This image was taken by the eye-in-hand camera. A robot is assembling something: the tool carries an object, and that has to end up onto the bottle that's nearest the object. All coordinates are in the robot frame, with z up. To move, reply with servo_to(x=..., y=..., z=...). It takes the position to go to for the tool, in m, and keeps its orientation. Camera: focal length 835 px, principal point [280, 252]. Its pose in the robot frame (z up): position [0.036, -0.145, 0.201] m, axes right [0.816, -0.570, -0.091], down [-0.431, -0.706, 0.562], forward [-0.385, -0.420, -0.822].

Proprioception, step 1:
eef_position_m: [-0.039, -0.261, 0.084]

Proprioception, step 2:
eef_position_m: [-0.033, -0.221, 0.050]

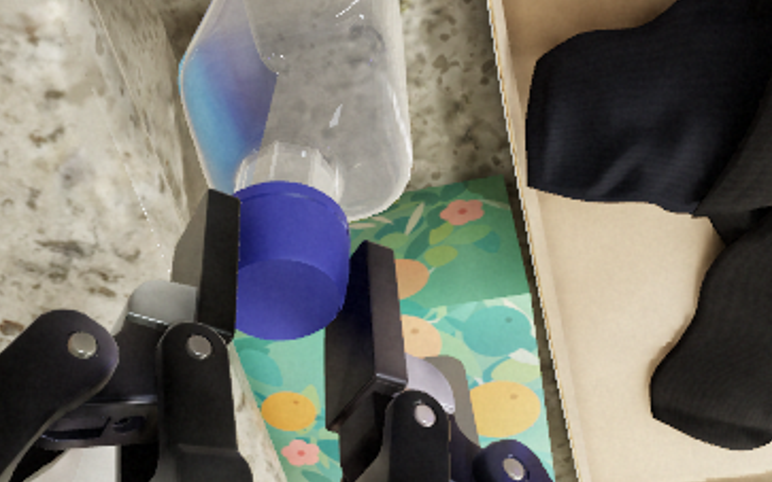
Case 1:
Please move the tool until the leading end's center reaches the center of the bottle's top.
servo_to(x=-0.034, y=-0.223, z=0.043)
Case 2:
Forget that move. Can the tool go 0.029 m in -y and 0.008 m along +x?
servo_to(x=-0.025, y=-0.250, z=0.050)
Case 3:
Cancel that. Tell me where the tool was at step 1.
[-0.039, -0.261, 0.084]
